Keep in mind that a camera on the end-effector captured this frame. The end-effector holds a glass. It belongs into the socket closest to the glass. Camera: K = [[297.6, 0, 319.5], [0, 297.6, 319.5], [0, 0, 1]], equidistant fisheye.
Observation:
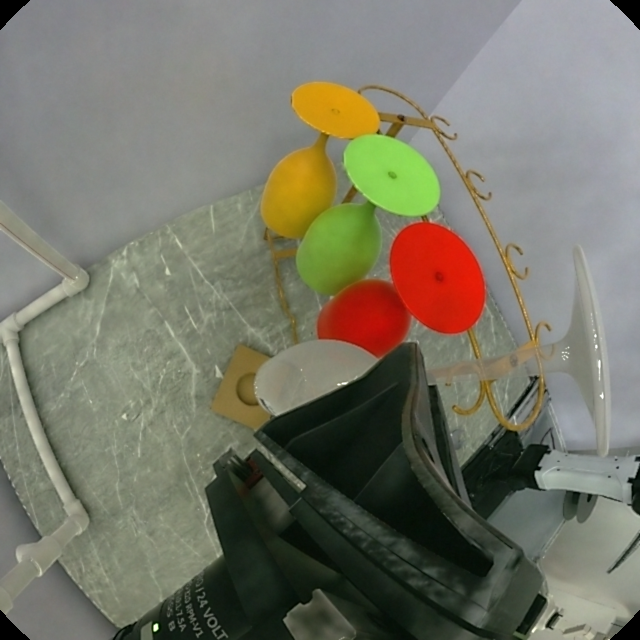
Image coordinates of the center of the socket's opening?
(252, 389)

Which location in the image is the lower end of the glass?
(281, 386)

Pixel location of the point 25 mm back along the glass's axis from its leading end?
(296, 385)

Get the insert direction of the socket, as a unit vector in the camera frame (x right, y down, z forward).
[-0.26, 0.23, 0.94]

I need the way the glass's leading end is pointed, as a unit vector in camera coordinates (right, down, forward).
[-0.56, 0.22, 0.80]

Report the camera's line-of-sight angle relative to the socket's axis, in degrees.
2

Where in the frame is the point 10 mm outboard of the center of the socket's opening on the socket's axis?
(253, 389)

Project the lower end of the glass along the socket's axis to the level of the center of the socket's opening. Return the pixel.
(262, 388)

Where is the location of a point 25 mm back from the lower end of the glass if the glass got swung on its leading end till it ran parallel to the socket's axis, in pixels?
(285, 385)

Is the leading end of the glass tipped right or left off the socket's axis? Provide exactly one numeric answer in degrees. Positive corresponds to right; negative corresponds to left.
-19
